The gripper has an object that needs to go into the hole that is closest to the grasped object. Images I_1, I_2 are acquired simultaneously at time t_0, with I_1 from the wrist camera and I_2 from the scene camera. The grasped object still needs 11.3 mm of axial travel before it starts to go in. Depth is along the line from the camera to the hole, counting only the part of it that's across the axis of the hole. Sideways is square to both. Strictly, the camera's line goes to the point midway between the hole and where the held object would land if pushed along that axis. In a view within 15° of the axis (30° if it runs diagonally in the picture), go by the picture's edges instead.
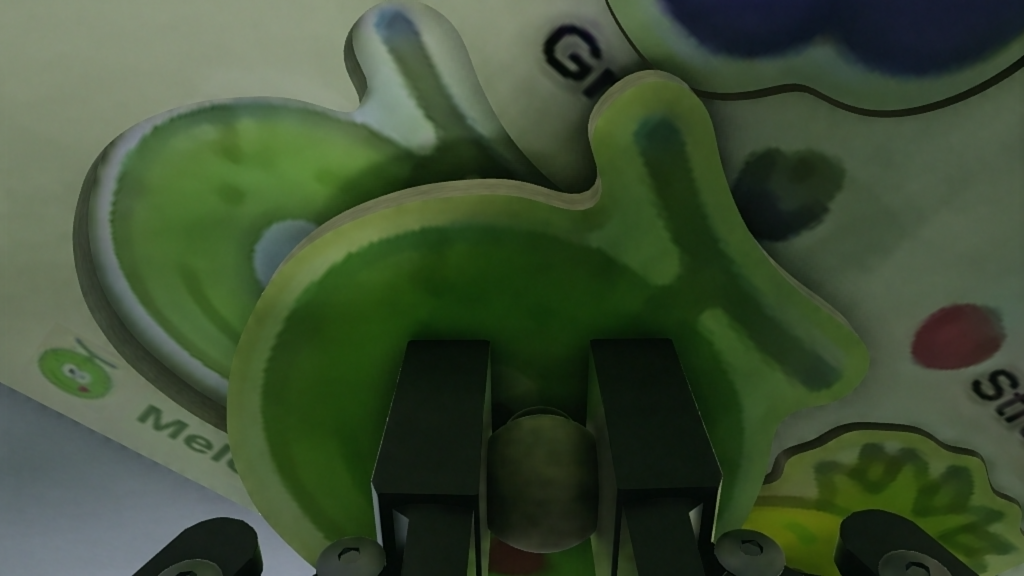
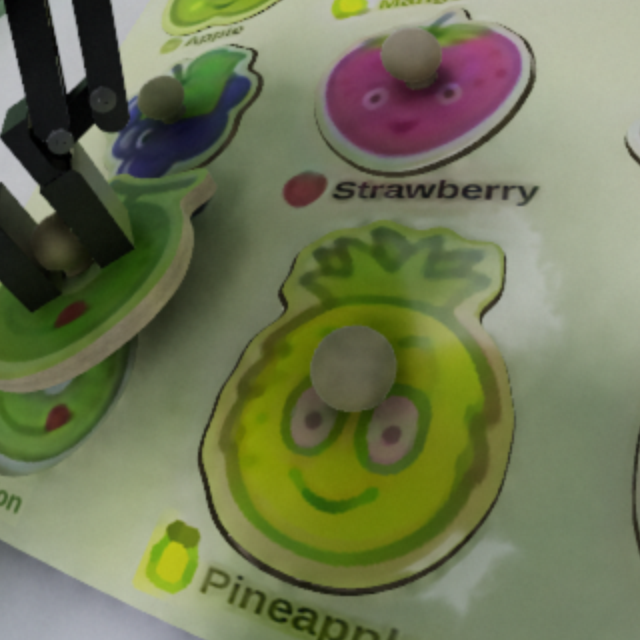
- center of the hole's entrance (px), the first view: (349, 285)
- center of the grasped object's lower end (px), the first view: (541, 383)
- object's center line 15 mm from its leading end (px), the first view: (547, 483)
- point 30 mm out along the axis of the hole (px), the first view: (268, 517)
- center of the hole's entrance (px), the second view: (49, 342)
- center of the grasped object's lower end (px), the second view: (93, 269)
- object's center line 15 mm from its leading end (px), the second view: (49, 215)
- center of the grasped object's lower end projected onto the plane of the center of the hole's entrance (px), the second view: (125, 298)
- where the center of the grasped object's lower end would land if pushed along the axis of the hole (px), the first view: (545, 308)
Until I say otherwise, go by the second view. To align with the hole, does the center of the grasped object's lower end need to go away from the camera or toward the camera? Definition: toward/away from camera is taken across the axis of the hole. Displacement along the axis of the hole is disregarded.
away
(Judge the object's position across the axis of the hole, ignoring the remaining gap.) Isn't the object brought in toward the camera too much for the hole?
Yes
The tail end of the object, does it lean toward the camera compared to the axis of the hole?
no
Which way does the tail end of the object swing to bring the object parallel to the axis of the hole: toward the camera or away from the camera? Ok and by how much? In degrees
toward, 9 degrees
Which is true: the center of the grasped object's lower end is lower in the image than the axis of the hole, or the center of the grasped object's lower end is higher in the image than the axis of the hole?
higher
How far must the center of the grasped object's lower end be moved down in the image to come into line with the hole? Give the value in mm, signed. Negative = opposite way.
18.2
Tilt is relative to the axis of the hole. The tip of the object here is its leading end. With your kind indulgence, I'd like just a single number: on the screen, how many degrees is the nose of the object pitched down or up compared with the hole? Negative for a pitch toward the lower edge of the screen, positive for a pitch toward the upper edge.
-9°
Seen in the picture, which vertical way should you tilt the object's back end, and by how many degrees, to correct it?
Down, 9°
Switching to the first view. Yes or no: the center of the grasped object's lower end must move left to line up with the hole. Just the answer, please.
yes
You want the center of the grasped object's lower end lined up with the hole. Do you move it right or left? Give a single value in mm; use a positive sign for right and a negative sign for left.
-21.4
